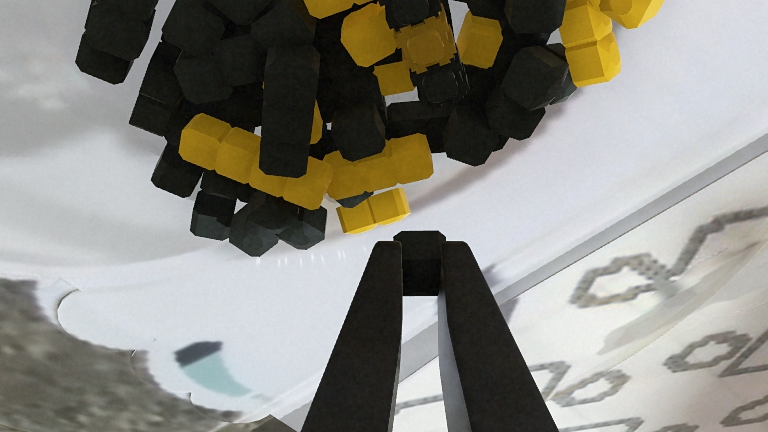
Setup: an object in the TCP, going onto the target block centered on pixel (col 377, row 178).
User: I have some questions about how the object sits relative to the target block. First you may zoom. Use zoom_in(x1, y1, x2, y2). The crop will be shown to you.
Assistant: zoom_in(250, 60, 540, 350)
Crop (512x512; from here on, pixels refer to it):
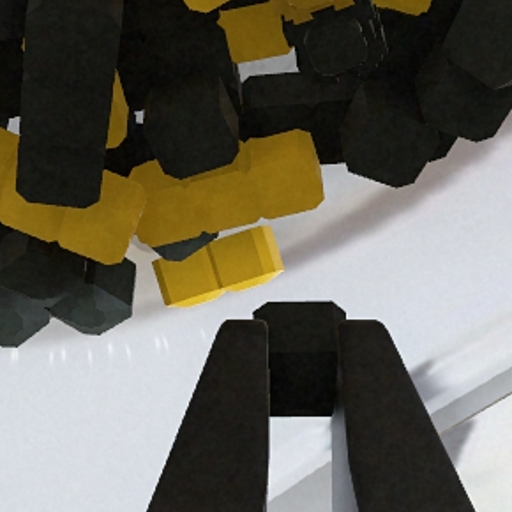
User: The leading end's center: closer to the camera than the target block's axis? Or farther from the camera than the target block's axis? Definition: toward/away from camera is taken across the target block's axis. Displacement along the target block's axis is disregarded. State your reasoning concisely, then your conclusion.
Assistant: Leading end at (298, 334), target block at (225, 208)
Gap along the axis ≈ 22.1 mm
Pushed straight on, it lands at (285, 189)
Its miss has a component of 15.4 px closer to the camera
Scale that way ≈ 7.35 px/mm
Offset = 15.4 / 7.35 = 2.1 mm
Final answer: Closer
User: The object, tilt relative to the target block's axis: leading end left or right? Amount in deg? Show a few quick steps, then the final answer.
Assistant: Leading end at (298, 334)
10 mm back along its center line: (302, 416)
If it were straight, that would be at (305, 415)
The difference has a component of 3.2 px left
At about 11.6 px/mm, that's 3.2 / 11.6 = 0.3 mm
Its back end leans asin(0.3 / 10) = 2° that way, so its leading end points right
Final answer: 2° right
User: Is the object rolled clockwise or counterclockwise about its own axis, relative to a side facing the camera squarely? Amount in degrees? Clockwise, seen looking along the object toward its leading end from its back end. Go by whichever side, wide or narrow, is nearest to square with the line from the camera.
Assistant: 3° clockwise
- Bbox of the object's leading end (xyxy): [252, 300, 346, 366]
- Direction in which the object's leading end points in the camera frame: [0.00, -0.67, 0.74]
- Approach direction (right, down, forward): [-0.02, -0.66, 0.75]
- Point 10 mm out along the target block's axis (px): (226, 269)
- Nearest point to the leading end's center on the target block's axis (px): (228, 354)
